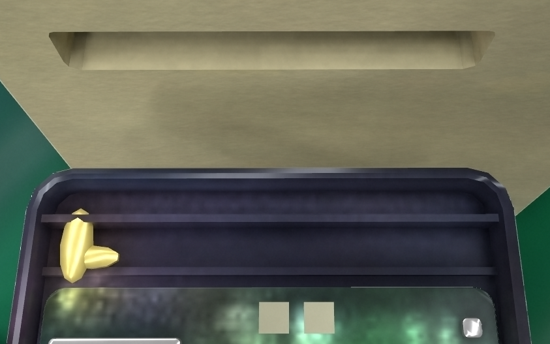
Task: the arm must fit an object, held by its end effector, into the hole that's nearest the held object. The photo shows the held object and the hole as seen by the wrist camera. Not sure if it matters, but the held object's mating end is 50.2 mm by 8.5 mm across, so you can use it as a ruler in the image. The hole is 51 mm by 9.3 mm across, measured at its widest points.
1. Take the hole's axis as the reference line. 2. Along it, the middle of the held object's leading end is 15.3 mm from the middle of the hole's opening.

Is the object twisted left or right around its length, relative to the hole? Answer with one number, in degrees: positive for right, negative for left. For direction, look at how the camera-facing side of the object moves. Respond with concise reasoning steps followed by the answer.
Across its leading end, its midline runs from [54, 175] to [486, 174]
Matched to the hole, that would run from [54, 175] to [486, 175]
So it's rolled about 1° left
Answer: -1
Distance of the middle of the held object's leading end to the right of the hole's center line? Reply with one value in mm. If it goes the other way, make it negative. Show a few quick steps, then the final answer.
Leading end at [270, 175], hole at [272, 51]
Gap along the axis ≈ 15.3 mm
Pushed straight in, it lands at [270, 53]
Its miss has a component of 2.1 px left
Scale that way ≈ 8.38 px/mm
Offset = 2.1 / 8.38 = 0.3 mm
Answer: -0.3
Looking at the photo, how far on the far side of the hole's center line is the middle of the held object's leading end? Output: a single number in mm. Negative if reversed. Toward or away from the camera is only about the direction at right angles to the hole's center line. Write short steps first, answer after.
Leading end at [270, 175], hole at [272, 51]
Gap along the axis ≈ 15.3 mm
Pushed straight in, it lands at [270, 53]
Its miss has a component of 2.2 px to the far side
Scale that way ≈ 4.09 px/mm
Offset = 2.2 / 4.09 = 0.5 mm
Answer: 0.5
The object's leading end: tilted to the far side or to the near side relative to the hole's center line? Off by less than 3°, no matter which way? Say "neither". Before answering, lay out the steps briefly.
Leading end at [270, 175]
10 mm back along its center line: [270, 268]
If it were straight, that would be at [270, 267]
The difference has a component of 1.3 px to the far side
At about 1.94 px/mm, that's 1.3 / 1.94 = 0.7 mm
Its tail end leans asin(0.7 / 10) = 4° that way, so its leading end points to the near side
Answer: near side
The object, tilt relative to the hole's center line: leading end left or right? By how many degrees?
0°
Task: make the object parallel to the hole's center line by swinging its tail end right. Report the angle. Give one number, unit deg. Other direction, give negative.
0
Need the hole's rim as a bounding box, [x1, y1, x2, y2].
[46, 30, 497, 70]
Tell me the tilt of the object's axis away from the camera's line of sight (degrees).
75°
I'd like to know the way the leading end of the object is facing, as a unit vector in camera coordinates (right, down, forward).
[0.00, -0.93, 0.38]
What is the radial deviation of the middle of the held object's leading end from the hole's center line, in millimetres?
0.6 mm
